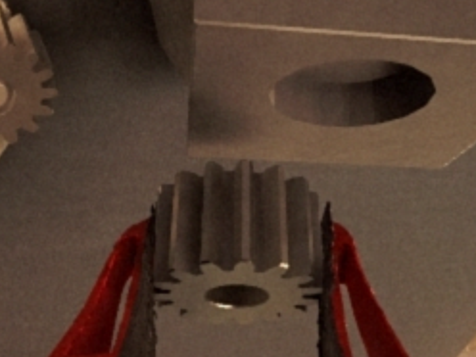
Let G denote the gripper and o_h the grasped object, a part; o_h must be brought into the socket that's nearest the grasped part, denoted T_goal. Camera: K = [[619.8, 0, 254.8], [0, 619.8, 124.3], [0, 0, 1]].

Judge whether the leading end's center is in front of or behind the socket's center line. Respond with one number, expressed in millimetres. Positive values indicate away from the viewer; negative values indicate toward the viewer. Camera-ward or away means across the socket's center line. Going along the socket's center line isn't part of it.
-2.6

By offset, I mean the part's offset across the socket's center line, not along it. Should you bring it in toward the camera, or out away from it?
Out away from it

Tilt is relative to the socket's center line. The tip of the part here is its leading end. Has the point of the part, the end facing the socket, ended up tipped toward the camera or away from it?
Away from it

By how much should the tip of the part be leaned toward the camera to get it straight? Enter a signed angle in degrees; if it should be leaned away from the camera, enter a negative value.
14°

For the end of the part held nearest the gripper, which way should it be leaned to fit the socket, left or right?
left

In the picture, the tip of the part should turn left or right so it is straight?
right
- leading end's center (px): (237,202)
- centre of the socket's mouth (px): (350,97)
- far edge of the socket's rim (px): (345,127)
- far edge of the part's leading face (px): (244,237)
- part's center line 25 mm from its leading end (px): (236,294)
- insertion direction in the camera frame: [0.01, -0.93, 0.37]
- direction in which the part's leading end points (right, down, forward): [-0.01, -0.81, 0.58]
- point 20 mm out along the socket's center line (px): (354,164)
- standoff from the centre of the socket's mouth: 30.9 mm
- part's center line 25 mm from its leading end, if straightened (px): (235,300)
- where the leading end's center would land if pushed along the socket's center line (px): (239,95)
